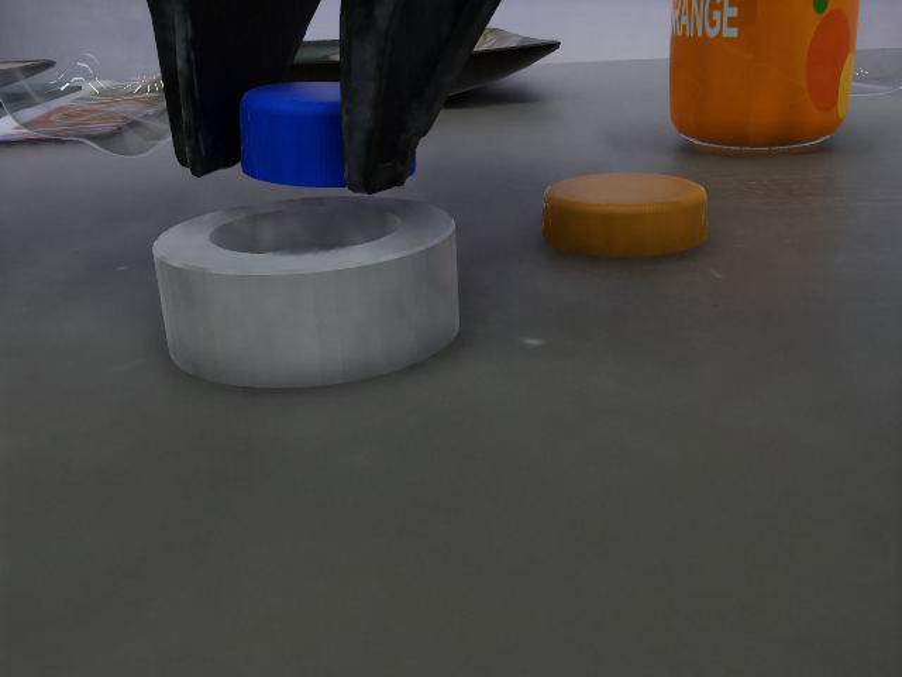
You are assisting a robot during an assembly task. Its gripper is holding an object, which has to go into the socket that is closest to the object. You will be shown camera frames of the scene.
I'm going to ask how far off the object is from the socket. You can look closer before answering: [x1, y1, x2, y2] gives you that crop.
[160, 0, 580, 420]
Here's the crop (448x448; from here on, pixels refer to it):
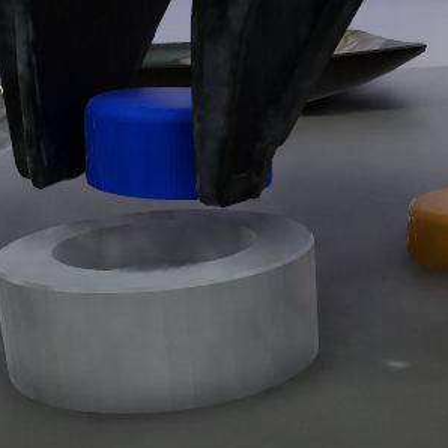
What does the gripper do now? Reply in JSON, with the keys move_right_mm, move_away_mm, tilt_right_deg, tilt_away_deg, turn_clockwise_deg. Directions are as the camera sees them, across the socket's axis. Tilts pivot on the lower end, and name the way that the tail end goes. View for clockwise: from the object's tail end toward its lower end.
{"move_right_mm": -5.3, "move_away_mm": -1.1, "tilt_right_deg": -4, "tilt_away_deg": 2, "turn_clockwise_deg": 0}
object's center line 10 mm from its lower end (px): (179, 119)
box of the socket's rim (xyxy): [51, 219, 256, 270]
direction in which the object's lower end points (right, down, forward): [-0.03, 0.93, 0.37]
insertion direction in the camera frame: [0.05, 0.93, 0.36]
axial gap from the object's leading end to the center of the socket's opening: 10.4 mm
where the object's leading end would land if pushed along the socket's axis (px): (185, 239)
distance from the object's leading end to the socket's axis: 5.4 mm
